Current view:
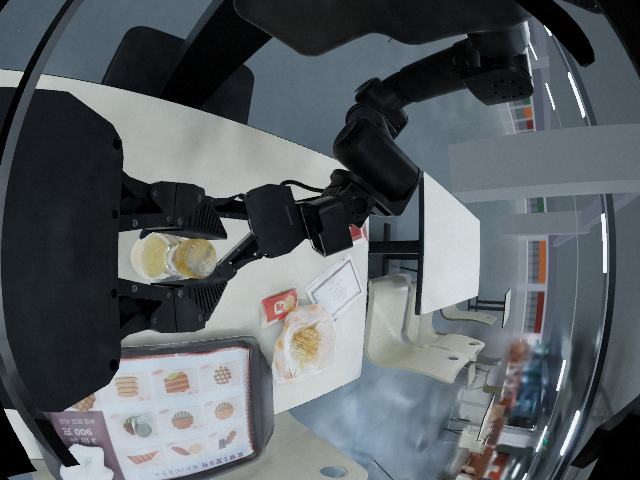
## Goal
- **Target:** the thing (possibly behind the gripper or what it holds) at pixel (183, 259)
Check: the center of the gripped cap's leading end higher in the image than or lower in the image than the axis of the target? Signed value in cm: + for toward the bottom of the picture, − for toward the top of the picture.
-0.10

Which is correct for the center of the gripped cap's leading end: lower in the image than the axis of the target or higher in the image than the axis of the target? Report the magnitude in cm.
0.10 cm higher

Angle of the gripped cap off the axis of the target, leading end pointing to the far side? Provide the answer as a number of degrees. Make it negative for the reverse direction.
-15

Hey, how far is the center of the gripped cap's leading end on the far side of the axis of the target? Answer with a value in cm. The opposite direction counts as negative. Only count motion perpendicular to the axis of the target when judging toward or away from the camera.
-0.02

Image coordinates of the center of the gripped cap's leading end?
[190, 258]

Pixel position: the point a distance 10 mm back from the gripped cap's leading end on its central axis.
[197, 258]

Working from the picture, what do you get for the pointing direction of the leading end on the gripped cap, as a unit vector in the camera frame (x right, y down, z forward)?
[-0.87, 0.04, 0.49]

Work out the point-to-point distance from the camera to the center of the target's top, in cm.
24.0 cm

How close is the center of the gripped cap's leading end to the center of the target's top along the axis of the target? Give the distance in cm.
Can't tell exactly at this size: about 1.10 to 3.60 cm. A closer look would settle it.

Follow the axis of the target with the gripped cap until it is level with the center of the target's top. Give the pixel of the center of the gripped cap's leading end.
[183, 258]

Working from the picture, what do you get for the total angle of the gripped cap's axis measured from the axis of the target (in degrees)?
15
